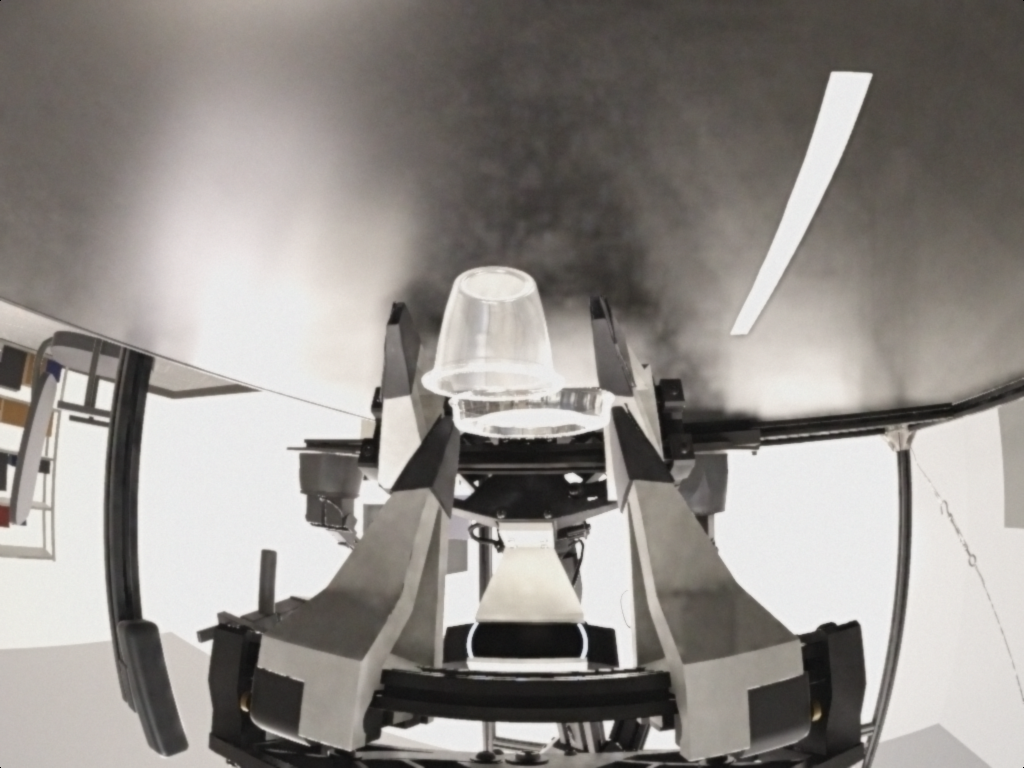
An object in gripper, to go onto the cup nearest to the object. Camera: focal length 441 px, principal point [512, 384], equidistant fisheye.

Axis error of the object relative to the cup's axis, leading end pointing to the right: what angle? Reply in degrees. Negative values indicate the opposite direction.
-1

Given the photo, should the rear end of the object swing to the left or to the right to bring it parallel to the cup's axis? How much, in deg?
1° left

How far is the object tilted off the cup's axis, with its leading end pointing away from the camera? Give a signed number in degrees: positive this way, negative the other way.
+1

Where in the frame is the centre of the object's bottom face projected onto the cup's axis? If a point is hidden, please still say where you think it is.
[492, 407]

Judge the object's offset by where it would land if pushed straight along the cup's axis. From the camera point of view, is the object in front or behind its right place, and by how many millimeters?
In front, 8 mm

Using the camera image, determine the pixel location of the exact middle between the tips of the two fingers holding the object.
[531, 410]

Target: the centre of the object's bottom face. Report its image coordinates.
[531, 402]

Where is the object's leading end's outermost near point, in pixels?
[536, 382]

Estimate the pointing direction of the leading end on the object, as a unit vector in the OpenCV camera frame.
[-0.02, -0.97, 0.24]

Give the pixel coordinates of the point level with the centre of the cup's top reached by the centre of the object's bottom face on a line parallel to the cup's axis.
[531, 381]

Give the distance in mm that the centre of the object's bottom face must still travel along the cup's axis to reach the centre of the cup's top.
6 mm

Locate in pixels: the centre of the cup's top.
[493, 387]
